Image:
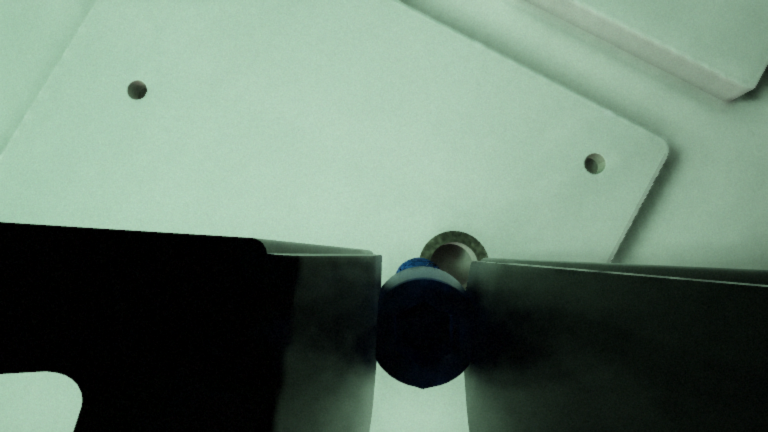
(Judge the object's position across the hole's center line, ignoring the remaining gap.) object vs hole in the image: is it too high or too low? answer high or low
low

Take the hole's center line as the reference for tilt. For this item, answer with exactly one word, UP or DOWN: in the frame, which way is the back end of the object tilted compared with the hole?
DOWN

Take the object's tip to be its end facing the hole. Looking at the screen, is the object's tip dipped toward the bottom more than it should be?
No

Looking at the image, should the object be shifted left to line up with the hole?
No

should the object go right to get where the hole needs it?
yes

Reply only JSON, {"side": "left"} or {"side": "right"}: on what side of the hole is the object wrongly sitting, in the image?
{"side": "left"}
